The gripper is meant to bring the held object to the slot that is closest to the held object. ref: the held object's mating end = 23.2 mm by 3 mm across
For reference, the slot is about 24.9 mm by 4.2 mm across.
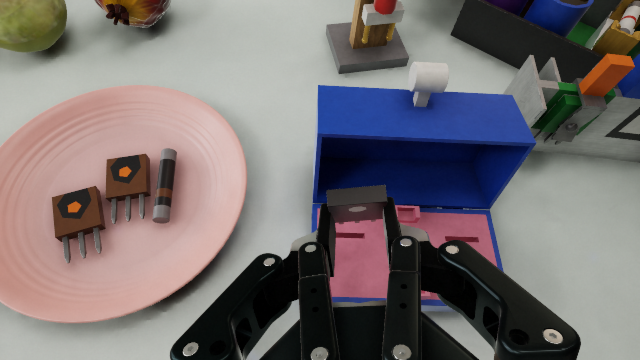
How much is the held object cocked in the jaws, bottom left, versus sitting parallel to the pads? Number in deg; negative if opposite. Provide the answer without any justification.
3
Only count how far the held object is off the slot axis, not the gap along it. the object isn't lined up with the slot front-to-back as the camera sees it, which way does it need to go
back, away from the camera
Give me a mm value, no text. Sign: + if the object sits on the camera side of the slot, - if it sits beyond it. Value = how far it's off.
3
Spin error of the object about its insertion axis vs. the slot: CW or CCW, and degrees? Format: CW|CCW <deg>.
CCW 4
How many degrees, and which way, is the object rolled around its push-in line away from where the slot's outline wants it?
4° counterclockwise.
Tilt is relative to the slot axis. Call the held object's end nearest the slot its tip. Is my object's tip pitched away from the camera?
Yes.
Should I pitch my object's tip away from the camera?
No.
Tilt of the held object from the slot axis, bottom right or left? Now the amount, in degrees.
5° right
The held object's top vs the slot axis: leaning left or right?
Left
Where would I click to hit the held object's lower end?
[357, 222]
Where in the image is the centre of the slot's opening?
[347, 235]
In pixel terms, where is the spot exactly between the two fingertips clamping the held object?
[357, 213]
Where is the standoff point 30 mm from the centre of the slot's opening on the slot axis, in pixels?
[352, 218]
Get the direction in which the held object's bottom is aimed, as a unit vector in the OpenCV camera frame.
[0.10, 0.35, 0.93]
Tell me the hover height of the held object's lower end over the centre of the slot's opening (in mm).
35
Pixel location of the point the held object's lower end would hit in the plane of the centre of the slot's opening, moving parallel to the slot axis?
[350, 241]
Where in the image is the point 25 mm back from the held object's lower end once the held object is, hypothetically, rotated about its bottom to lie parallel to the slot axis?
[363, 205]
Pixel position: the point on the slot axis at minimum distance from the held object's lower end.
[353, 215]
